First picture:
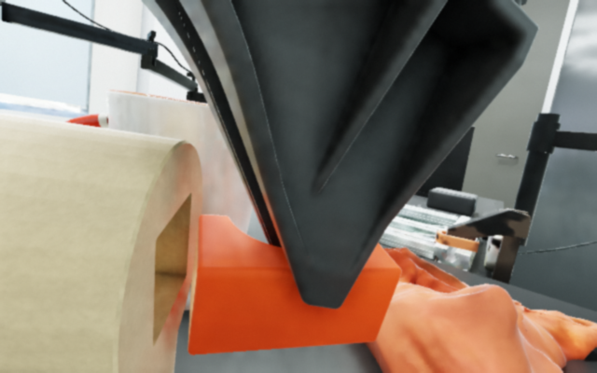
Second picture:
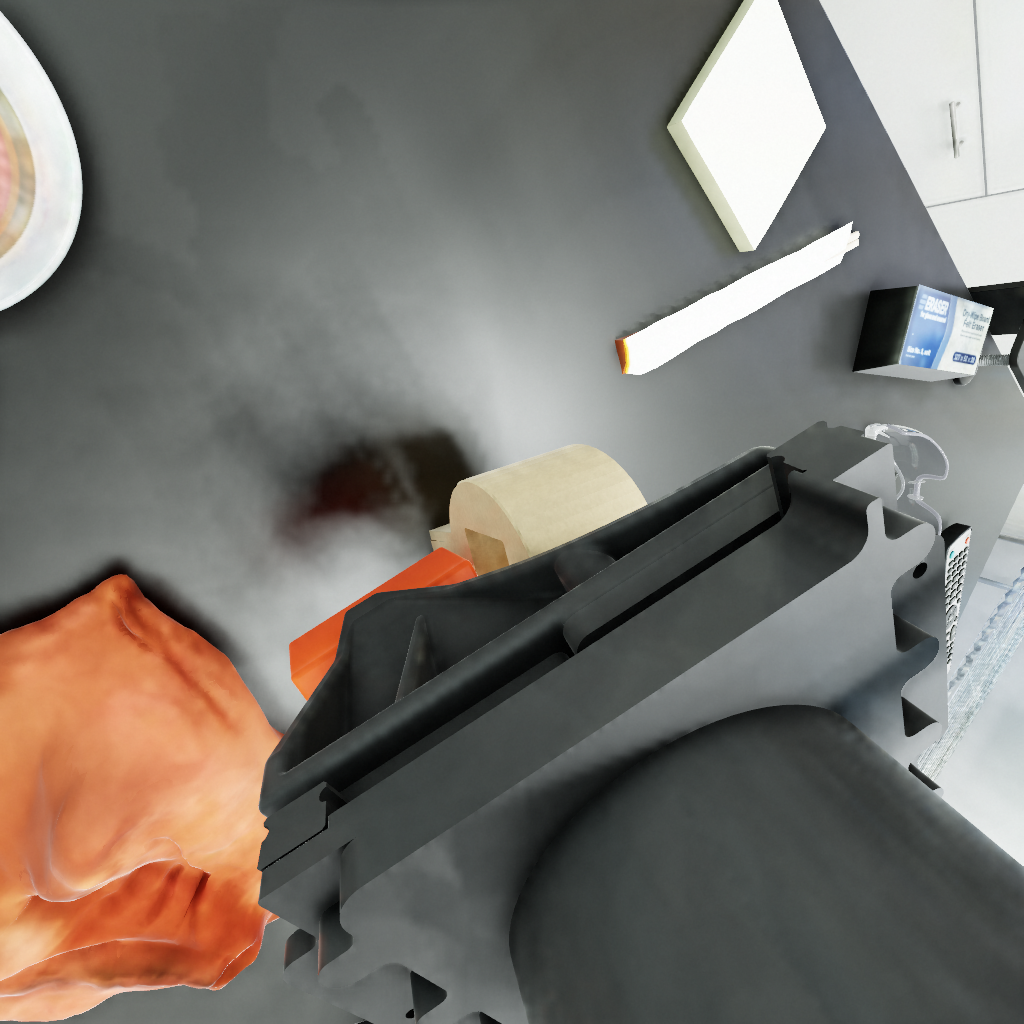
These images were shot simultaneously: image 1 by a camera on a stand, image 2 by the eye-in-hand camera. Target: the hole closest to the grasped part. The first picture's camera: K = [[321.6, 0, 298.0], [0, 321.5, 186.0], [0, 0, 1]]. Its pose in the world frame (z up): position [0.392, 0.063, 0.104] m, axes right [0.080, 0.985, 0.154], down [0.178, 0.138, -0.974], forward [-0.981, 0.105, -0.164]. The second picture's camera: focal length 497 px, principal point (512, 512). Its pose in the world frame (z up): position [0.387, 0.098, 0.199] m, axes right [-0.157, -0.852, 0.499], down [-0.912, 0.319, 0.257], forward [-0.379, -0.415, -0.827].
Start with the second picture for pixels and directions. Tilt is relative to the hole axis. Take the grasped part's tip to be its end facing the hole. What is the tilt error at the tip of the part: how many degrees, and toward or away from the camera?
6° toward the camera
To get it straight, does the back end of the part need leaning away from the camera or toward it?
Toward the camera
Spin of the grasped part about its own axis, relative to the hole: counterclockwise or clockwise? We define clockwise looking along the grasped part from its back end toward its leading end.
Counterclockwise
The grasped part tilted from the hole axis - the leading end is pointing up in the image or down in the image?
Up
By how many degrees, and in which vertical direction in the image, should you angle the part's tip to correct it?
11° down
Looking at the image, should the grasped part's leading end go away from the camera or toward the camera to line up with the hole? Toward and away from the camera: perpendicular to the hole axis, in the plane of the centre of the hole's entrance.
Toward
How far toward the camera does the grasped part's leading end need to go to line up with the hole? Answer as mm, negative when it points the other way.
8.8
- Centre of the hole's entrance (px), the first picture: (174, 261)
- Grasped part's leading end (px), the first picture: (193, 279)
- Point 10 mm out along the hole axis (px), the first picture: (210, 265)
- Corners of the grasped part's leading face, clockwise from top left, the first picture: (199, 212), (197, 268), (187, 357), (190, 286)
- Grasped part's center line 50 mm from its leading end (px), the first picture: (344, 279)
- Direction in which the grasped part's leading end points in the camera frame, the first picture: [-0.94, -0.09, -0.32]
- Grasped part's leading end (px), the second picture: (474, 586)
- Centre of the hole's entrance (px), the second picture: (493, 576)
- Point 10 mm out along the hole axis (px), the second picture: (466, 587)
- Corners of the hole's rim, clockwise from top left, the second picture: (463, 527), (503, 541), (526, 631), (485, 604)
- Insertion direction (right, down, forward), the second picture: [0.85, -0.32, 0.41]
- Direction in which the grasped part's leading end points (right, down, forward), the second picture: [0.79, -0.51, 0.33]
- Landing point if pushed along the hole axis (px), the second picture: (486, 581)
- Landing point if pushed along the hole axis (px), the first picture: (177, 277)
